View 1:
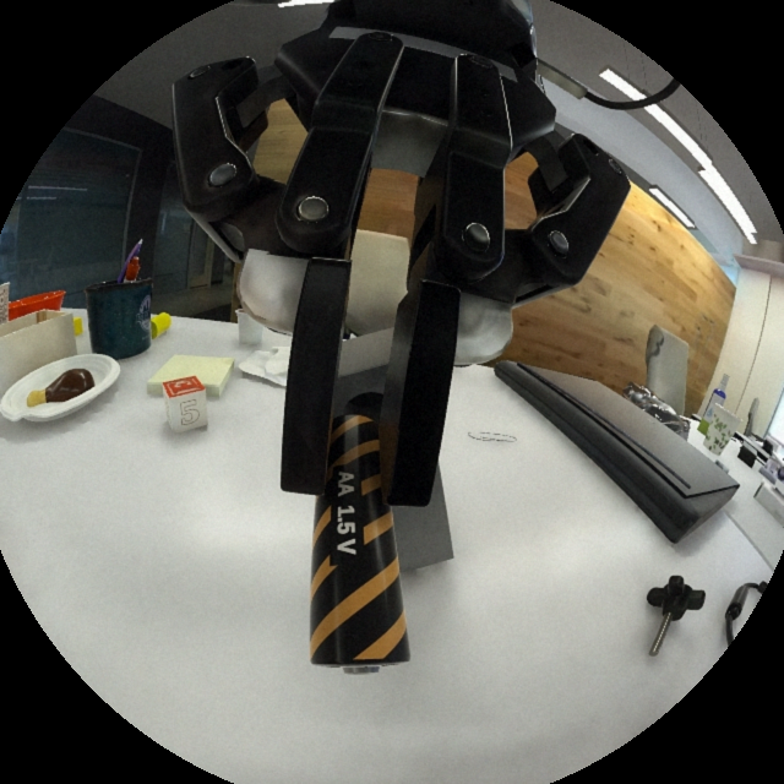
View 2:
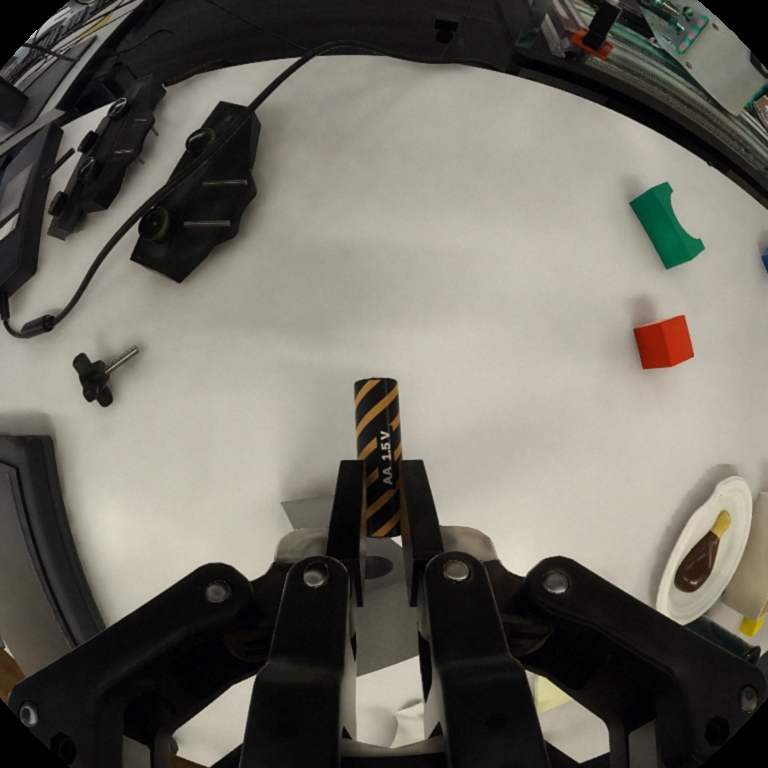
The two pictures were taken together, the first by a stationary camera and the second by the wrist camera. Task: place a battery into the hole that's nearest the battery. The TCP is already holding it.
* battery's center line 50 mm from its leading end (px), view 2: (375, 377)
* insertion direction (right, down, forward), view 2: [0.06, 1.00, -0.01]
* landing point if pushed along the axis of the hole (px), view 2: (386, 569)
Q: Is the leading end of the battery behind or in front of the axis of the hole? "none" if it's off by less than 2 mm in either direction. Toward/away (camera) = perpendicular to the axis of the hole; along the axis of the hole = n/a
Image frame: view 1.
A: in front
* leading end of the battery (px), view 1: (352, 435)
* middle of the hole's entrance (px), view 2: (369, 566)
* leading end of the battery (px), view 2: (384, 533)
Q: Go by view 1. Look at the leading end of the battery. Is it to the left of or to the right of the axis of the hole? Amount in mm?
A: left, 5.1 mm
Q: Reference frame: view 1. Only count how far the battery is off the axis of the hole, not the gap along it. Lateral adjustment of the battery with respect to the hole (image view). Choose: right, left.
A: Right
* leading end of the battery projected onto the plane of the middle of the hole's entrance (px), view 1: (351, 408)
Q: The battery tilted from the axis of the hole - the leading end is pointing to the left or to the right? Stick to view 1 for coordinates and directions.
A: right
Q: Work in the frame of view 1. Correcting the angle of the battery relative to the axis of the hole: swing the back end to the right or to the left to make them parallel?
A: right
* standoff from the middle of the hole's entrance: 13.5 mm
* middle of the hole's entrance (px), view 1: (370, 418)
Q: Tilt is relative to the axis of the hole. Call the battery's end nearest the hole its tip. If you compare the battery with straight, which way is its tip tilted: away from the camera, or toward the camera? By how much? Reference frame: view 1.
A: Toward the camera, 10 degrees
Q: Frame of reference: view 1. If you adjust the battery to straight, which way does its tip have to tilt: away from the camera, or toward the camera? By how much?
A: Away from the camera, 10 degrees
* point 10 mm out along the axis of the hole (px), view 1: (373, 438)
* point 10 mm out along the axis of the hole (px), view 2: (366, 541)
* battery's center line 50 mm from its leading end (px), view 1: (361, 674)
